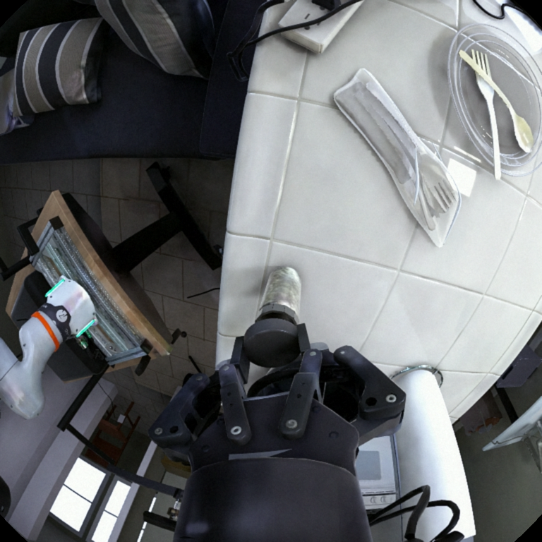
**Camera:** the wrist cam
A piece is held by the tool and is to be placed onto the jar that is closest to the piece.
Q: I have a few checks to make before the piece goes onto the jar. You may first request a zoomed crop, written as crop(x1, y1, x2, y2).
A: crop(210, 270, 310, 370)
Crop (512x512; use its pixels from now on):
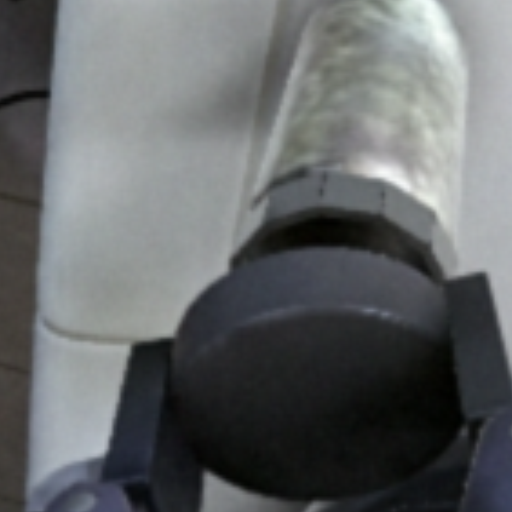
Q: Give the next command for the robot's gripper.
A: Tilt the piece's back end 12° left and 2° towards the camera, pivoting on its leading end. Move the piece 0.0017 m right and 0.0066 m away from the camera. Then guide it straight on.
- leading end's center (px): (317, 353)
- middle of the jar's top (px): (338, 299)
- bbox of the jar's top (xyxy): [228, 207, 452, 381]
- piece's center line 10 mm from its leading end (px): (321, 400)
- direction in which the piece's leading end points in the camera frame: [-0.06, -0.52, 0.85]
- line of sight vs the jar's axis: 41°
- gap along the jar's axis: 0.0213 m
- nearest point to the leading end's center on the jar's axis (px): (322, 384)
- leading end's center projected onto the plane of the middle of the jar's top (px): (334, 268)
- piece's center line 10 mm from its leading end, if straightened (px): (308, 397)
